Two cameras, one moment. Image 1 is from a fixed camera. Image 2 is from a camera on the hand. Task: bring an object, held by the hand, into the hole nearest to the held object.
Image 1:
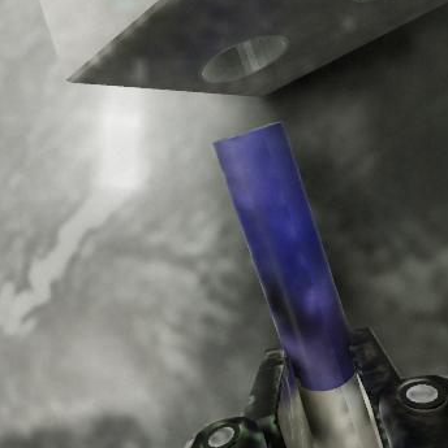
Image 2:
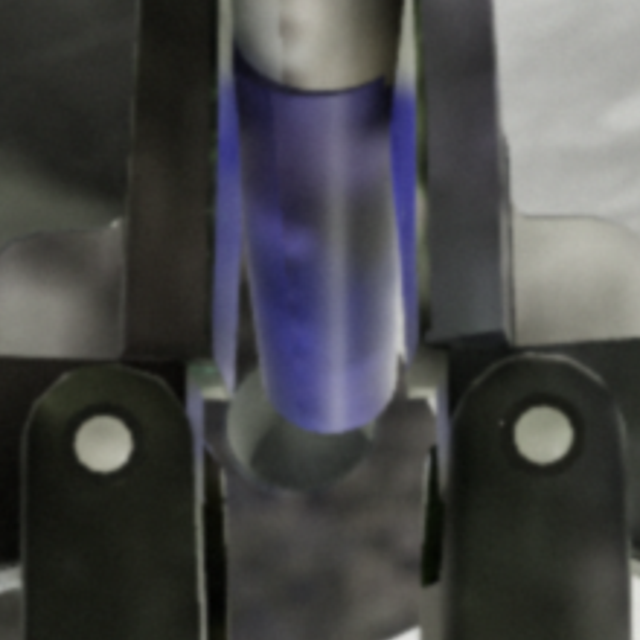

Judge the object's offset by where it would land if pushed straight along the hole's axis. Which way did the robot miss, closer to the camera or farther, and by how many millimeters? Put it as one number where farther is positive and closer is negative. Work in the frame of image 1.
+1 mm
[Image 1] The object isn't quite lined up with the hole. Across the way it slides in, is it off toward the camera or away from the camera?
away
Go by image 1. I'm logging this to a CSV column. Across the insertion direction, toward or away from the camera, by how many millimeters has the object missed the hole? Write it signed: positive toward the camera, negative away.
-1
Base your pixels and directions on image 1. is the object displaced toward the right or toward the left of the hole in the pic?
toward the left
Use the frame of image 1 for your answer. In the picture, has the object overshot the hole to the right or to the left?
It has overshot to the left.
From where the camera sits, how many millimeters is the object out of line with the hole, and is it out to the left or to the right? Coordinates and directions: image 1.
5 mm, to the left
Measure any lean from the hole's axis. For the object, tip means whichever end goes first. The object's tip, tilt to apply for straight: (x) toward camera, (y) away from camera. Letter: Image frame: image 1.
y
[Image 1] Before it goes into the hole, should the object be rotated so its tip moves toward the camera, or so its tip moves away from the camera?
It should be rotated so its tip moves away from the camera.
